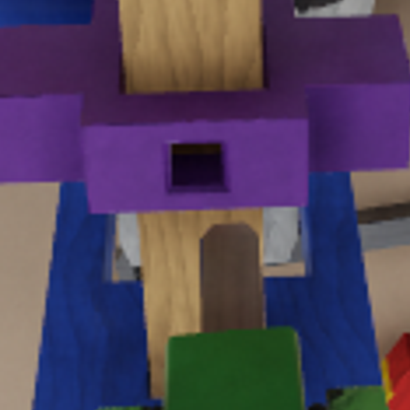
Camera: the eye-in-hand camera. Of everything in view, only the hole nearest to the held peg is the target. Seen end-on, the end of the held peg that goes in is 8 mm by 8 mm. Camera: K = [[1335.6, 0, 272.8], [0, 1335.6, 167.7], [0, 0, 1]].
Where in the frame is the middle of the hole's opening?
(196,167)

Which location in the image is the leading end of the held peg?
(230,236)

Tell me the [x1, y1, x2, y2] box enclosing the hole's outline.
[165, 143, 226, 191]

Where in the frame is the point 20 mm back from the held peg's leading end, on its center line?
(233,329)

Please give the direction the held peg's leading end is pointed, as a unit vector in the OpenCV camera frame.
[-0.05, -0.55, 0.83]

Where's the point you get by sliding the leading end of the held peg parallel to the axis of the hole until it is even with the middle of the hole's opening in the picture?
(226,124)

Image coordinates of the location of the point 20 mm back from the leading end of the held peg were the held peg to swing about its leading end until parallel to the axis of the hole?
(234,337)

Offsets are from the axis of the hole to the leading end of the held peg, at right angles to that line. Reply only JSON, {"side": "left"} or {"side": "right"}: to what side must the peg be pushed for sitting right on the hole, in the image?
{"side": "left"}

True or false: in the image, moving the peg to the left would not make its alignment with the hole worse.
True

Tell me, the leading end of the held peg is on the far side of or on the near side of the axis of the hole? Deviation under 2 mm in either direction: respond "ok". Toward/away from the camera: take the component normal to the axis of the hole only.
Near side

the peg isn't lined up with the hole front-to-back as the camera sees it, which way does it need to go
back, away from the camera

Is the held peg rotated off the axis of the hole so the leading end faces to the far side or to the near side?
Far side

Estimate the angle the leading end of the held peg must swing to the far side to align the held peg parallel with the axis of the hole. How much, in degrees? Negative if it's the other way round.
-4
